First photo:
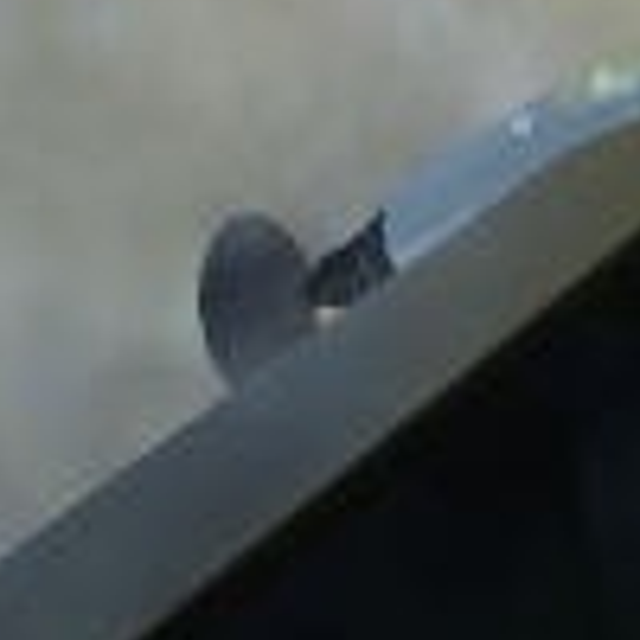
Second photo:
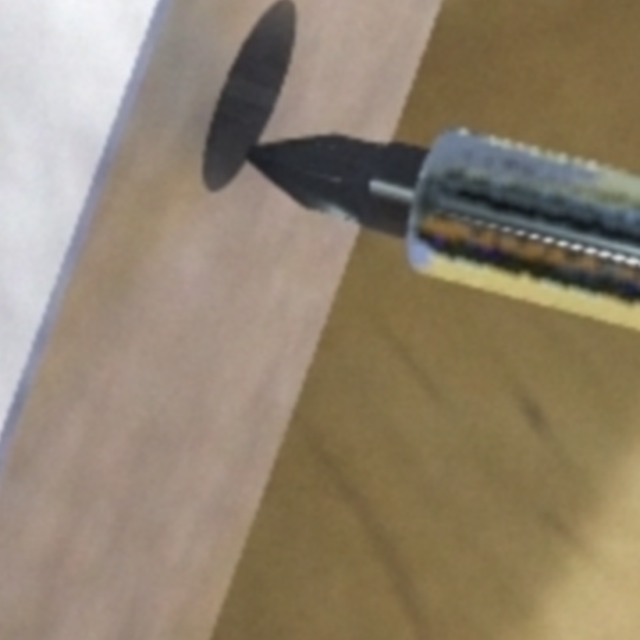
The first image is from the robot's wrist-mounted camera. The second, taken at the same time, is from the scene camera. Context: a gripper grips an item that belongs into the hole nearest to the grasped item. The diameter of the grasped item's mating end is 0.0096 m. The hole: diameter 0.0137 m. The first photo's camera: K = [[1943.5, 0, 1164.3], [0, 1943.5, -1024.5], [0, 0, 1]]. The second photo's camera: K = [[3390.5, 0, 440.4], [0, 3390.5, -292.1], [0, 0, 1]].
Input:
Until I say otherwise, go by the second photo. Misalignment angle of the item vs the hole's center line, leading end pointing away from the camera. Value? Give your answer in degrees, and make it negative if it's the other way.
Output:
+3

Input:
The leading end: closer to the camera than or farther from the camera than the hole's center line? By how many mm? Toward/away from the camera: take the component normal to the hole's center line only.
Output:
0 mm

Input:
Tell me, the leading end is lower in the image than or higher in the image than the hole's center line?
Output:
Lower

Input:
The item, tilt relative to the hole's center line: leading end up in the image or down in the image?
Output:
Down

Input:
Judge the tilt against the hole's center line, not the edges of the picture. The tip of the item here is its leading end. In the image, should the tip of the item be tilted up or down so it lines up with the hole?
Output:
up
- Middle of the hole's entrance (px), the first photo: (260, 306)
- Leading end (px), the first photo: (304, 294)
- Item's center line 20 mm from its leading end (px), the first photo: (497, 191)
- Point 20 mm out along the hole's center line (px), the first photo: (475, 185)
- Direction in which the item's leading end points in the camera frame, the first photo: [-0.84, 0.52, 0.16]
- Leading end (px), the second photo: (248, 152)
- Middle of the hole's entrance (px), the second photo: (250, 94)
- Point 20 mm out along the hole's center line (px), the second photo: (528, 207)
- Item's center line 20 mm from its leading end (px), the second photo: (538, 225)
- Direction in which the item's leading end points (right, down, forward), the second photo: [-0.94, -0.20, 0.28]
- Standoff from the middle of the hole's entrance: 1 mm
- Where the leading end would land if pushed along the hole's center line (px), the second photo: (229, 144)
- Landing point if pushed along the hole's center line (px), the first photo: (289, 302)

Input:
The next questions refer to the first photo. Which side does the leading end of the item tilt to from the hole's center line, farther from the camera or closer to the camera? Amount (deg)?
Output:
Farther, 8°
